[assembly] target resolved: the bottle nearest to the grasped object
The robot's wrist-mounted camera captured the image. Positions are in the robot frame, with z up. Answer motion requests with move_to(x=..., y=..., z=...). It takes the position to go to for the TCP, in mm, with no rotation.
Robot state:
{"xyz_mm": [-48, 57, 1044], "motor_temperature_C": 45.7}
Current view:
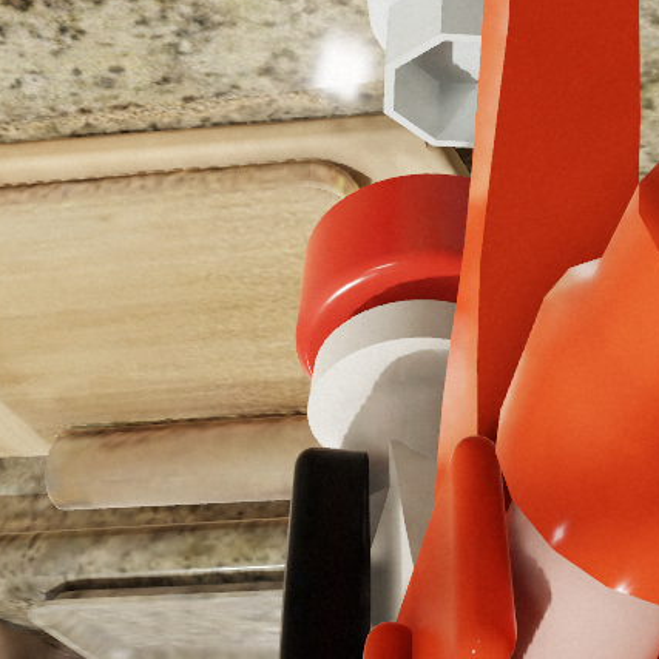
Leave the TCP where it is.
move_to(x=-48, y=57, z=1044)
